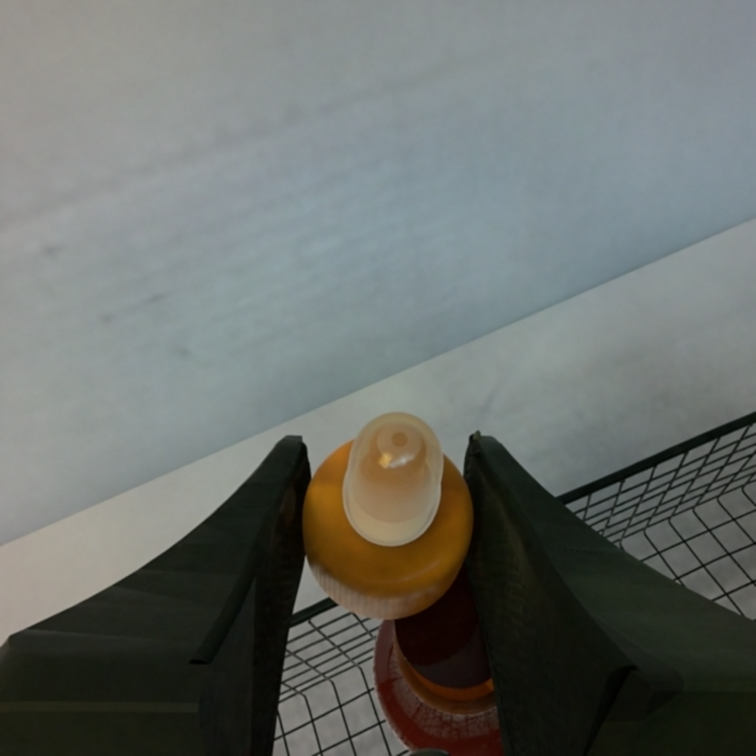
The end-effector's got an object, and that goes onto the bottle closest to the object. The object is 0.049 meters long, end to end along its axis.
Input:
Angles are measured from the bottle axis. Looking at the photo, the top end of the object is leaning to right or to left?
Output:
right
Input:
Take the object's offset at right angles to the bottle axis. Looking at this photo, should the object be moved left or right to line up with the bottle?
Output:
It should be moved right.
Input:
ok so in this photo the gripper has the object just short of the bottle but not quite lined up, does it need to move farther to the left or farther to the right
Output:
farther to the right
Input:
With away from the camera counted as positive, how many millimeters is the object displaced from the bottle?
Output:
17.1 mm
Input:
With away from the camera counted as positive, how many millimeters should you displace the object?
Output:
-17.1 mm
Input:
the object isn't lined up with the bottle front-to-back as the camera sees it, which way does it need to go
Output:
forward, toward the camera
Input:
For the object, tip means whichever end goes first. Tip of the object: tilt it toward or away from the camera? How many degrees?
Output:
Toward, 9°
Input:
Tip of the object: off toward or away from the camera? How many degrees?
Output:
Away, 9°
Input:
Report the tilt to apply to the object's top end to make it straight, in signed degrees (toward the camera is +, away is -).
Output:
-9°
